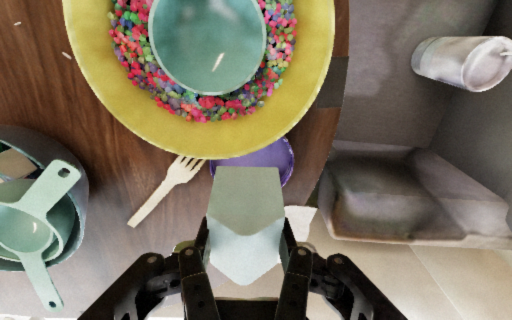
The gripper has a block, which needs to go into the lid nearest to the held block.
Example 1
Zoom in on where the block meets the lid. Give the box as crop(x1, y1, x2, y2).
crop(170, 90, 390, 310)
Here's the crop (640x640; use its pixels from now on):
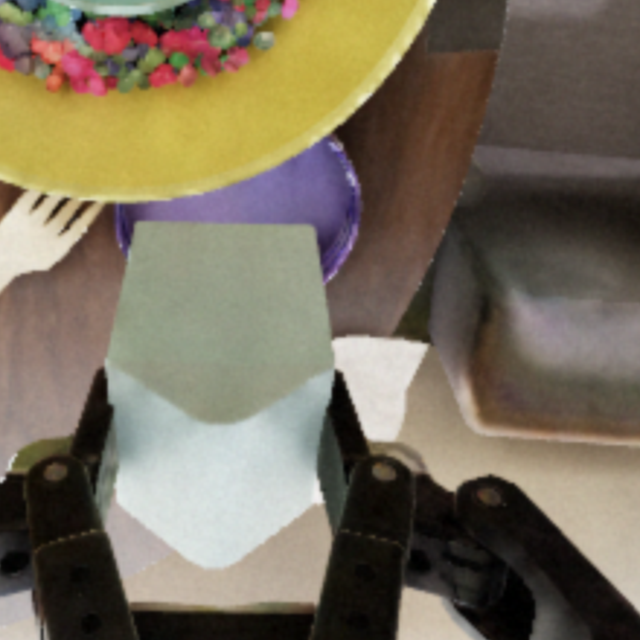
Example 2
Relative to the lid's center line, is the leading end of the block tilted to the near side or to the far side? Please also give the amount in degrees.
Near side, 4°
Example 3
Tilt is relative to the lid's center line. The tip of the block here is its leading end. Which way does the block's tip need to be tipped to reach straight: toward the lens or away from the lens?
Away from the lens, by 4°.
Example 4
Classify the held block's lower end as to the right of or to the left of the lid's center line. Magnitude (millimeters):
Left, 5.8 mm
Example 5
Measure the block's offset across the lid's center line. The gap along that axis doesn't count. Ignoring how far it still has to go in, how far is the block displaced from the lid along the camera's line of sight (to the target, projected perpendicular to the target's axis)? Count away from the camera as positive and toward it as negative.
-8.9 mm
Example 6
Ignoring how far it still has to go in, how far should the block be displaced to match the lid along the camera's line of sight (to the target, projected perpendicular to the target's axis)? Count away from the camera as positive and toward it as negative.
+8.9 mm
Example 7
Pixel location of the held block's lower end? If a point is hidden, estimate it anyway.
(222, 291)
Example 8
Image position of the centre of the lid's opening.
(238, 219)
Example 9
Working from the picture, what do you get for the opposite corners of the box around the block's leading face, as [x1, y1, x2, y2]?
[135, 218, 314, 354]
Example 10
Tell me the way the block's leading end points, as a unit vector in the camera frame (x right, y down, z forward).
[-0.02, -0.54, 0.84]
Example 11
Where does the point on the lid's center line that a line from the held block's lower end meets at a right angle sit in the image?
(242, 313)
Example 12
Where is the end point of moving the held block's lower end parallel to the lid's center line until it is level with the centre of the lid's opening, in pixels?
(222, 199)
